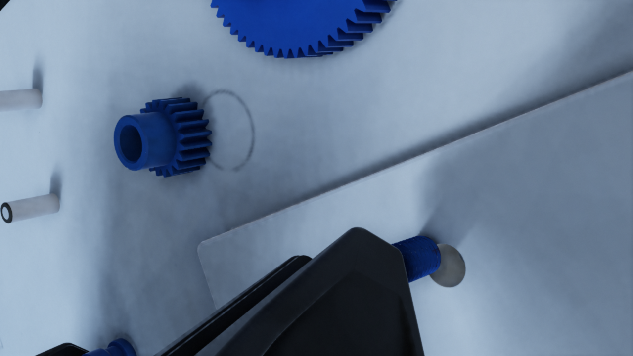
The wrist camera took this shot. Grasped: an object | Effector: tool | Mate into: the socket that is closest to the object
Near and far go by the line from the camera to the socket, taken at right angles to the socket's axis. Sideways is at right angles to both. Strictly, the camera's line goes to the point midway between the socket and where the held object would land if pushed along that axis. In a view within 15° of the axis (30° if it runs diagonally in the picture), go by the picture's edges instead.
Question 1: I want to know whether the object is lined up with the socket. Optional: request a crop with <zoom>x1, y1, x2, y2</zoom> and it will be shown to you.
<zoom>380, 200, 510, 330</zoom>
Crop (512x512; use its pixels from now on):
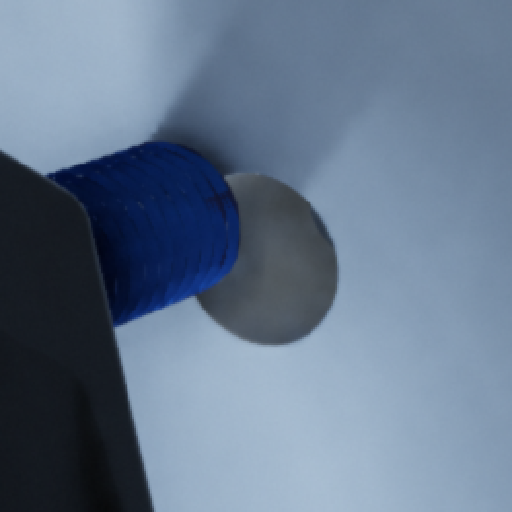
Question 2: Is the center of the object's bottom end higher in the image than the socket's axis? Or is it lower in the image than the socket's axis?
higher
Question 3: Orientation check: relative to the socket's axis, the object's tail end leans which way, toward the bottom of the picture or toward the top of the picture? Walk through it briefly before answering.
Leading end at x=173, y=217
10 mm back along its center line: x=66, y=256
If it were straight, that would be at x=70, y=266
The difference has a component of 10.8 px toward the top of the picture
At about 20.47 px/mm, that's 10.8 / 20.47 = 0.5 mm
Its tail end leans asin(0.5 / 10) = 3° that way, so its leading end points toward the bottom of the picture
Final answer: up
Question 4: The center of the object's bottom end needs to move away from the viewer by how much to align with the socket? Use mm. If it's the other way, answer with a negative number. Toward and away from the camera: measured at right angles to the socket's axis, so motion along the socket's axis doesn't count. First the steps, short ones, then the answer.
Leading end at x=173, y=217, socket at x=256, y=260
Gap along the axis ≈ 1.9 mm
Pushed straight in, it lands at x=192, y=208
Its miss has a component of 33.2 px away from the viewer
Scale that way ≈ 15.94 px/mm
Offset = 33.2 / 15.94 = 2.1 mm
Final answer: -2.1
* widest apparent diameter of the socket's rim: 176 px
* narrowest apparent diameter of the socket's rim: 143 px
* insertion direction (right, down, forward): [0.63, -0.16, 0.76]
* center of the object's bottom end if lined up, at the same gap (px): x=238, y=269
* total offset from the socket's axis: 4.4 mm
